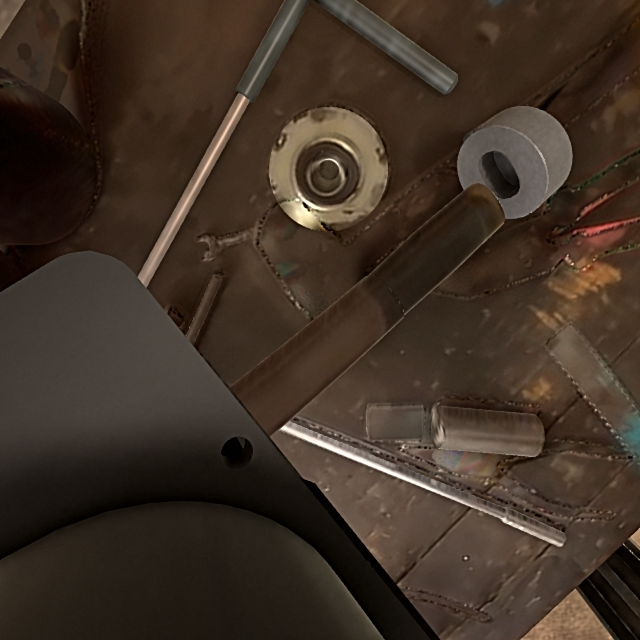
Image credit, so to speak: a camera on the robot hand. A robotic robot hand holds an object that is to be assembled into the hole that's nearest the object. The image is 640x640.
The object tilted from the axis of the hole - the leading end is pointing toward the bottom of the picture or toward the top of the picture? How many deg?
0.5° up
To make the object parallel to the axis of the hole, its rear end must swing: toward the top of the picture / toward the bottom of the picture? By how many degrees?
0.5° up
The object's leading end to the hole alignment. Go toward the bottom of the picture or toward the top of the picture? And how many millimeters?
6.1 mm up
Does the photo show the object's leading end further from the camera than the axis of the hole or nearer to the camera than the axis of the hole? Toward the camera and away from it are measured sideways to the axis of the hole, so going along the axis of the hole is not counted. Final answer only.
Nearer
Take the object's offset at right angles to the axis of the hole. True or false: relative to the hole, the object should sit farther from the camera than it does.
True
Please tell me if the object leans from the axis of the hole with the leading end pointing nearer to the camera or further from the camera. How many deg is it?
4.5° nearer
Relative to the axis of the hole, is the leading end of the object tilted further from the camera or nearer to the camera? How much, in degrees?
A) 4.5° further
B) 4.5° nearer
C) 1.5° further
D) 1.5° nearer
B
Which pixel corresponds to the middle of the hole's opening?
[498, 175]
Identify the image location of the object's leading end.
[489, 201]
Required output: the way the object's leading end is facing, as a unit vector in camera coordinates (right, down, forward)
[0.74, -0.63, 0.26]
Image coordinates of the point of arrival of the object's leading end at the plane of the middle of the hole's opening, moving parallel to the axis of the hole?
[510, 183]
